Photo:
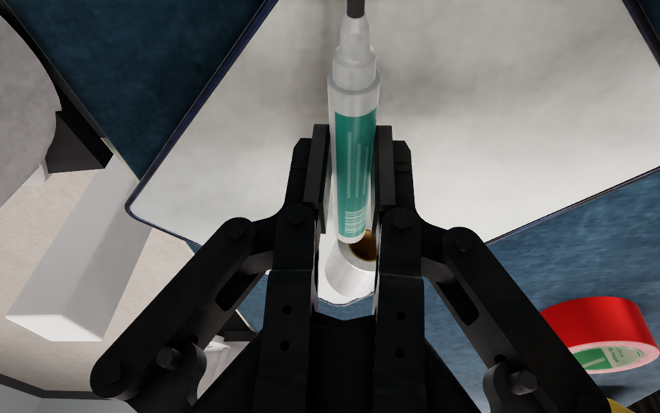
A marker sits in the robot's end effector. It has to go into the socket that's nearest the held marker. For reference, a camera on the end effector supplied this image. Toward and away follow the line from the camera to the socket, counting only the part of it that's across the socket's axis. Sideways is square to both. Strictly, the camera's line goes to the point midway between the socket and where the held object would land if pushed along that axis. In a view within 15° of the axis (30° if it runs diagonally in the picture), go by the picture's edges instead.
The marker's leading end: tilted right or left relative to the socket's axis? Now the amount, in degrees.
10° right
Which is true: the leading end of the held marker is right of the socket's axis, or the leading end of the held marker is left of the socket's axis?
left
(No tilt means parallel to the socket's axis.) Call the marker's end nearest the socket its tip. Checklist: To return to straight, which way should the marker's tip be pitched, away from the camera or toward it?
The tip should be pitched 13° toward the camera.
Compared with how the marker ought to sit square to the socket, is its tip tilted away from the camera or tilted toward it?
Away from the camera
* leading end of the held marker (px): (349, 229)
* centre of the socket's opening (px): (366, 244)
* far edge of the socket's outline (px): (372, 232)
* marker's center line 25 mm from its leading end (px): (350, 206)
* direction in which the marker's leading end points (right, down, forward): [0.03, 0.51, 0.86]
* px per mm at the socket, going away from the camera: 1.4
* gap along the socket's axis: 7 mm
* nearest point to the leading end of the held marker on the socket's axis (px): (370, 237)
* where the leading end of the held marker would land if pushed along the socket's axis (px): (346, 236)
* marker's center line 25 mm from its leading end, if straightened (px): (362, 201)
